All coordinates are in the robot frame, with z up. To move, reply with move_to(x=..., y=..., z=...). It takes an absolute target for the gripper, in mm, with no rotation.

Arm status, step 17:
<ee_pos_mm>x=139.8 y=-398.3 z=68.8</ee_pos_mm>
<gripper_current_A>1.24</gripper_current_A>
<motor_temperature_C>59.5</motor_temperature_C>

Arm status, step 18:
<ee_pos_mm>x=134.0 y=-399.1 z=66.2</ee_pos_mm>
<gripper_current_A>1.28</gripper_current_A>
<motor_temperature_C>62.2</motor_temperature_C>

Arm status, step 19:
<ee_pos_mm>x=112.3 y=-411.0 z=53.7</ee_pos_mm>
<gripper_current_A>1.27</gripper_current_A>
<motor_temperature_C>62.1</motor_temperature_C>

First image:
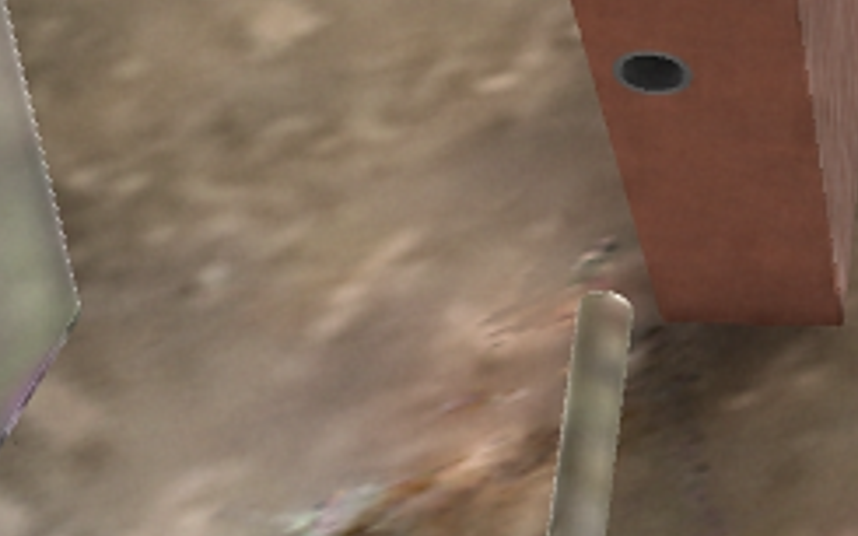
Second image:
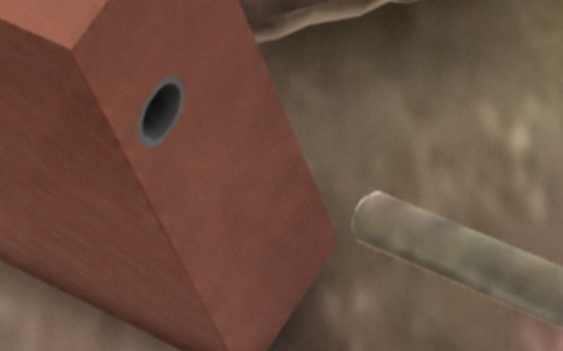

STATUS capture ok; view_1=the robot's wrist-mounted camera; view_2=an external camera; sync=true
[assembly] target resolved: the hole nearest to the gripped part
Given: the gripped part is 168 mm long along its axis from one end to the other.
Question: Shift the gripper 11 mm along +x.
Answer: move_to(x=123.3, y=-411.0, z=53.7)
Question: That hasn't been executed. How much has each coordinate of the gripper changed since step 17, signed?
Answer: x=-27.5 y=-12.7 z=-15.1
